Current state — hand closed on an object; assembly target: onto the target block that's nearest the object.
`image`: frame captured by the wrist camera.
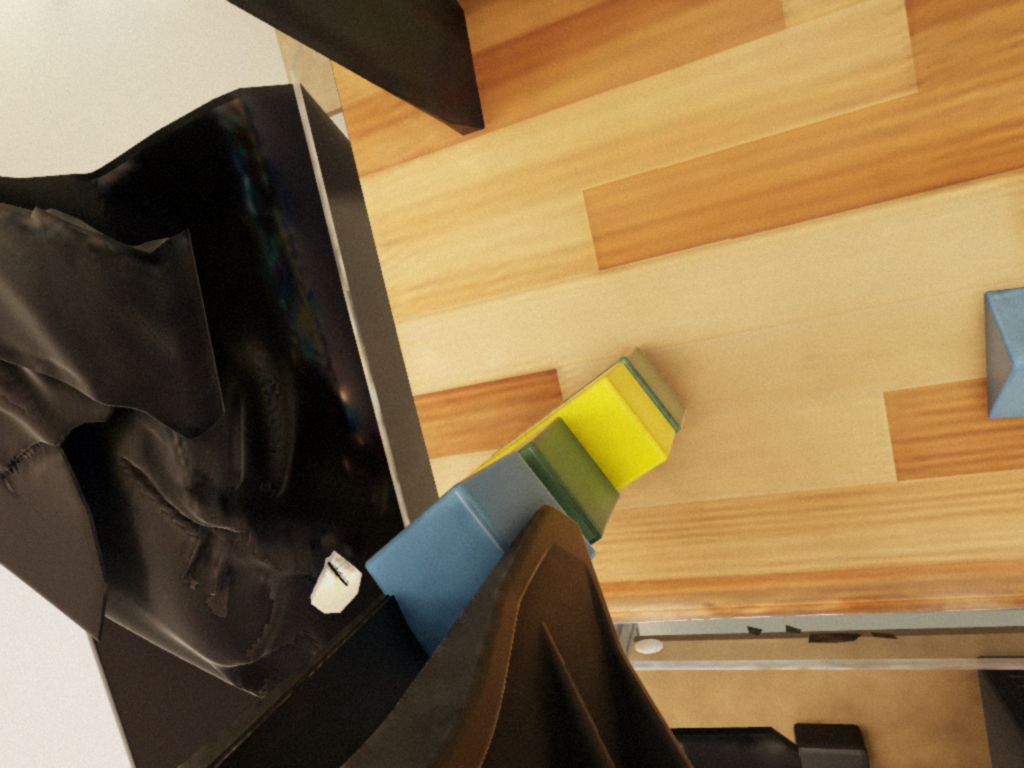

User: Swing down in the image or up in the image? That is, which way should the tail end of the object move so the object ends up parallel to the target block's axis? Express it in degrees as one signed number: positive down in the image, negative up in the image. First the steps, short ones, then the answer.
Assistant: Leading end at (511, 534)
20 mm back along its center line: (473, 569)
If it were straight, that would be at (479, 576)
The difference has a component of 5.2 px up in the image
At about 4.59 px/mm, that's 5.2 / 4.59 = 1.1 mm
Its tail end leans asin(1.1 / 20) = 3° that way, so its leading end points down in the image
Answer: 3
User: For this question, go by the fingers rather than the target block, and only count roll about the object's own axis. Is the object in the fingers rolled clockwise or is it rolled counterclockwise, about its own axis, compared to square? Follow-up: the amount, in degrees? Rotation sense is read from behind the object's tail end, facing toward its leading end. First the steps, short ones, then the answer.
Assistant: Across its leading end, its midline runs from (473, 484) to (551, 586)
Square in the fingers, that would run from (483, 477) to (540, 592)
So it's rolled about 13° counterclockwise
Answer: counterclockwise, 13°
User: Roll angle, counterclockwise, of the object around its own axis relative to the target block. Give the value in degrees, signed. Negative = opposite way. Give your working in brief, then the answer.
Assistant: Across its leading end, its midline runs from (473, 484) to (551, 586)
Matched to the target block, that would run from (475, 481) to (548, 588)
So it's rolled about 4° counterclockwise
Answer: 4
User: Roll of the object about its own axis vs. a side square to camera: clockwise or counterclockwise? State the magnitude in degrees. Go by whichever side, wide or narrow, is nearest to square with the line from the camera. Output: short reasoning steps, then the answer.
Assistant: Across its leading end, its midline runs from (473, 484) to (551, 586)
Square to the camera, that would run from (470, 486) to (554, 583)
So it's rolled about 4° clockwise
Answer: clockwise, 4°
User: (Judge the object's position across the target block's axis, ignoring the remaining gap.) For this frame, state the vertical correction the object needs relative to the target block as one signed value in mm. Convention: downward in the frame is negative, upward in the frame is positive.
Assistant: -1.8 mm
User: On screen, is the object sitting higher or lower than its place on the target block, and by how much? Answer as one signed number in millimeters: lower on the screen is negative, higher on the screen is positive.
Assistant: +1.8 mm
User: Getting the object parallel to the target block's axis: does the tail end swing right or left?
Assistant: right
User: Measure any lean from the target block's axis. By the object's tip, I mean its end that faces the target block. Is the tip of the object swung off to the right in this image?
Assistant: Yes.
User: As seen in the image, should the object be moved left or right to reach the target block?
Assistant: Left
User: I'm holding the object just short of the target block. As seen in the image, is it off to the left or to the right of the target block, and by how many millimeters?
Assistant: To the right, 1.4 mm
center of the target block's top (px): (522, 520)
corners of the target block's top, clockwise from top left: (446, 502), (529, 441), (604, 538), (515, 594)
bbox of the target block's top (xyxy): [446, 441, 604, 594]
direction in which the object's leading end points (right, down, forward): [0.38, -0.13, 0.91]
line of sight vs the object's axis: 31°
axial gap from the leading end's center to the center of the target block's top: 11.9 mm
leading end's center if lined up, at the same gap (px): (506, 540)
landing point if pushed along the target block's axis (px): (527, 514)
